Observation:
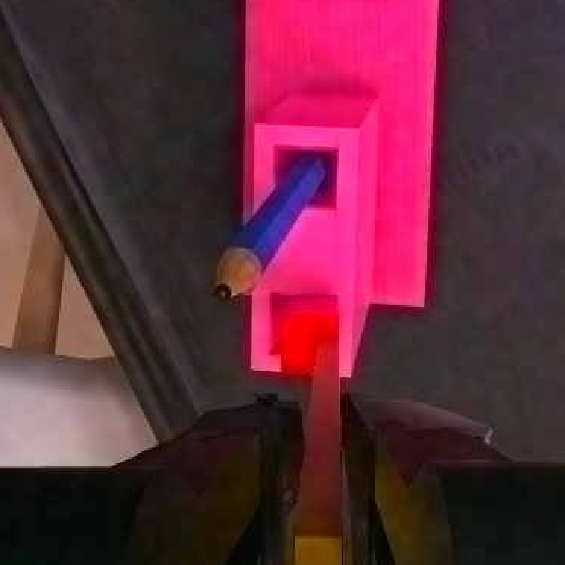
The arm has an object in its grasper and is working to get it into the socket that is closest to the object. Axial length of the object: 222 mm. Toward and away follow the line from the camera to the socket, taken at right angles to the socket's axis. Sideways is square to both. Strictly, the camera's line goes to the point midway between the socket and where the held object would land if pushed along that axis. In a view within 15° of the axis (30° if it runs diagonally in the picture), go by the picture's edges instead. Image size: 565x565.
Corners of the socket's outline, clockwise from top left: (269, 291), (335, 296), (333, 359), (268, 354)
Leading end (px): (315, 318)
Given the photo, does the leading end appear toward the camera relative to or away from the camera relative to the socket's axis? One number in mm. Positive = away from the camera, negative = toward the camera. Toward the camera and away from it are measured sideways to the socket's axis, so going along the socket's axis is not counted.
-6.4
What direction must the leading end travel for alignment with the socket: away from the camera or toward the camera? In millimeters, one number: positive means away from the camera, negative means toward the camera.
6.4
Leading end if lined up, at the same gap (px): (298, 331)
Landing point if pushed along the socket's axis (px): (317, 312)
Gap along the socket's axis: 5.6 mm
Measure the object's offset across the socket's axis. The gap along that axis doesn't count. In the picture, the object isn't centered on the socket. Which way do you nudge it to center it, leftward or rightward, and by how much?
Leftward, 3.2 mm
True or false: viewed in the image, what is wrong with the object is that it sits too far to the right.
True
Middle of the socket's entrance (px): (301, 325)
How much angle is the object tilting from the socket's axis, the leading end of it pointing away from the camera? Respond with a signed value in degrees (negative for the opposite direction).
15.7
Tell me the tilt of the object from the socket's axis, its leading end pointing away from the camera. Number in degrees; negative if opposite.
15.7
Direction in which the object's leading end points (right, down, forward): [0.01, 0.08, 1.00]
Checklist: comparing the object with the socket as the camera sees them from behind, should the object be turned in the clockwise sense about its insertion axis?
Yes
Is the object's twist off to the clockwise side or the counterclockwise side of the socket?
counterclockwise
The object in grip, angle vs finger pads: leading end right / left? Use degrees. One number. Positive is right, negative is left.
0.0
